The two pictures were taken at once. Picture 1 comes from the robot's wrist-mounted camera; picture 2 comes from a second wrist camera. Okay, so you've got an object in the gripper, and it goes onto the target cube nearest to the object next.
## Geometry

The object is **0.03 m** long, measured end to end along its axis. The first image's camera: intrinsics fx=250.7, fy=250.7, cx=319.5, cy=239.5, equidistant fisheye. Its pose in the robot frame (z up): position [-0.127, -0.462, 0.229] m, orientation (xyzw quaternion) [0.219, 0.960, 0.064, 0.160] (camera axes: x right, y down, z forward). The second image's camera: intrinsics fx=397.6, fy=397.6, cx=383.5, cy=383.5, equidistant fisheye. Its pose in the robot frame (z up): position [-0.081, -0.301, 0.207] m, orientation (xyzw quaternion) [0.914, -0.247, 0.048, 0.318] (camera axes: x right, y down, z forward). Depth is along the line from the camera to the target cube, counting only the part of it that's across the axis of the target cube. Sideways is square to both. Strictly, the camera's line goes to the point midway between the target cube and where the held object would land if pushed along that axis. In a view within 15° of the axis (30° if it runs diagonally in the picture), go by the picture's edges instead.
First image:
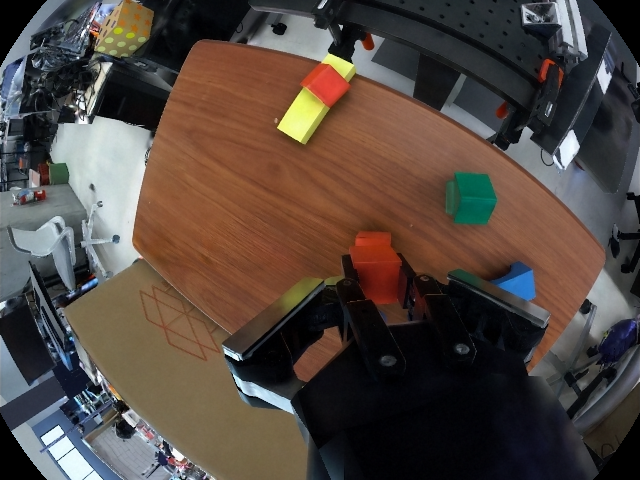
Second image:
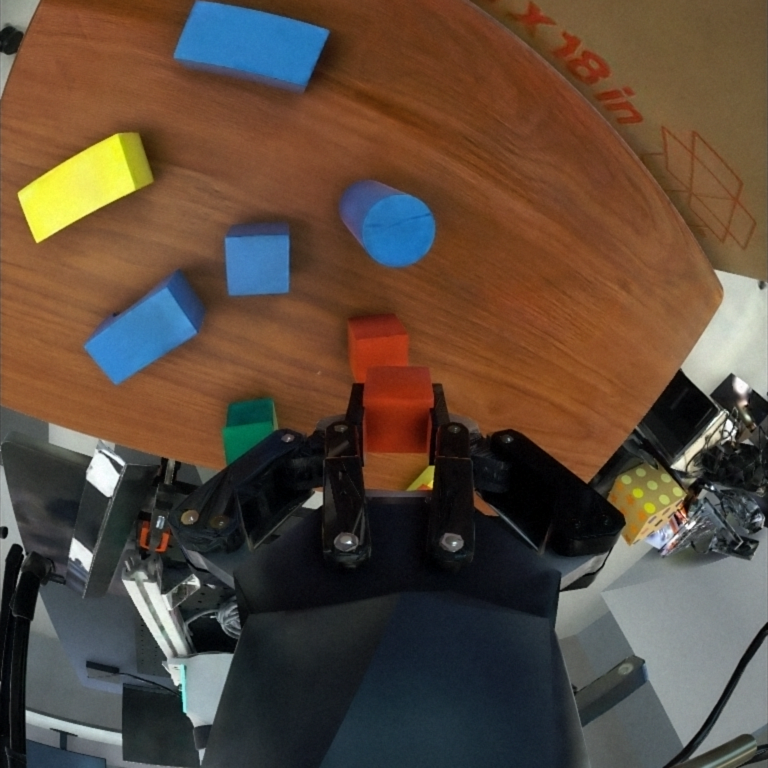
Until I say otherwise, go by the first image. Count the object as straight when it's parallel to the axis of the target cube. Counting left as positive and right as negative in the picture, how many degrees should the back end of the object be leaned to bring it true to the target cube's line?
16.4°

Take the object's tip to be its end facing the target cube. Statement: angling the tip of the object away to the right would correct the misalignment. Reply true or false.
true

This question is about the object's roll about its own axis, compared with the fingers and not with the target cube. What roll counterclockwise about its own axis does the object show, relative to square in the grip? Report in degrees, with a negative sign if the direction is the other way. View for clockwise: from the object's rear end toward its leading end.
-0.7

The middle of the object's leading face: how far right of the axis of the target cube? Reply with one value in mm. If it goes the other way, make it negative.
-0.4
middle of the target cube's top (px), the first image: [372, 255]
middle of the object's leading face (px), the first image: [368, 264]
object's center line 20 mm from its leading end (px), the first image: [374, 276]
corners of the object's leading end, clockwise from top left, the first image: [348, 245], [389, 244], [387, 281], [348, 283]
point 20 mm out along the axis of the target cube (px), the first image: [370, 262]
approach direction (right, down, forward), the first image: [0.28, -0.19, 0.94]
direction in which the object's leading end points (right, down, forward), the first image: [0.01, -0.29, 0.96]
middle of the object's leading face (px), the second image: [397, 391]
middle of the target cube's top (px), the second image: [382, 361]
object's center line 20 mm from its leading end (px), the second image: [397, 414]
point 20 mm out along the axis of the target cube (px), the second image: [392, 381]
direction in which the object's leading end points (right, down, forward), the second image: [0.02, -0.49, 0.87]
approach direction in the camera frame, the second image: [-0.24, -0.56, 0.79]
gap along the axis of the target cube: 28.1 mm
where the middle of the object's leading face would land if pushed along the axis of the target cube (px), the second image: [383, 362]
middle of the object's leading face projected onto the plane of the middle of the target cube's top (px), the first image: [372, 254]
